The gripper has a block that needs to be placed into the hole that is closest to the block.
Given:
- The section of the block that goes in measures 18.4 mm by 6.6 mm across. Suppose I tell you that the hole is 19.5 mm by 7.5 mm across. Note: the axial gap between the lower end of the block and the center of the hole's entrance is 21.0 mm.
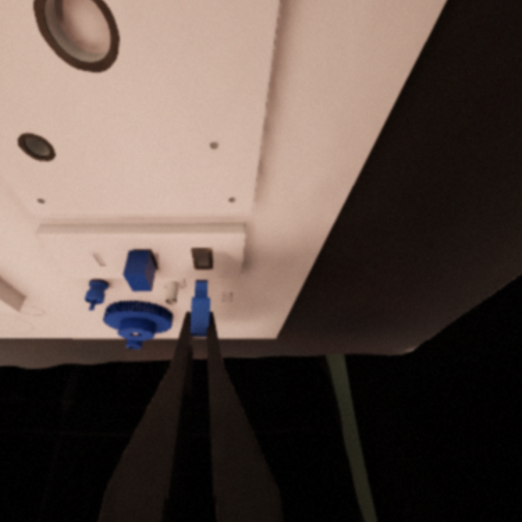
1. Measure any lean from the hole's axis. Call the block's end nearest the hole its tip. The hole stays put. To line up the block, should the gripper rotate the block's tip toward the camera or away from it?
Rotate the tip 8° away from the camera.
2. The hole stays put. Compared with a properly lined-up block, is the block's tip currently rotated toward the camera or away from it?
The tip is rotated 8° toward the camera.
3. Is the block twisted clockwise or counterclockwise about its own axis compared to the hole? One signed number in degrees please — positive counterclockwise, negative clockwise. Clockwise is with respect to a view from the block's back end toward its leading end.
-6
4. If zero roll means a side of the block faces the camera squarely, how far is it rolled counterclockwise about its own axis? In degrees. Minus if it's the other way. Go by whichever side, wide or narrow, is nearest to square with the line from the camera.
-2
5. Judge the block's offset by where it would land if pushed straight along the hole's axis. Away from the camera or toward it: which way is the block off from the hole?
toward
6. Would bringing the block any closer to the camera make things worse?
Yes
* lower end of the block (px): x=201, y=285
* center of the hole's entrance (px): x=202, y=259
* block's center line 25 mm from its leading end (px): x=199, y=332
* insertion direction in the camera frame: [0.00, -0.79, 0.61]
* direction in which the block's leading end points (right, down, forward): [0.01, -0.87, 0.49]
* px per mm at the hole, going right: 1.6
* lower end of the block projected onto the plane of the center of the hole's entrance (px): x=202, y=254
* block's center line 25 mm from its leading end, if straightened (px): x=198, y=330
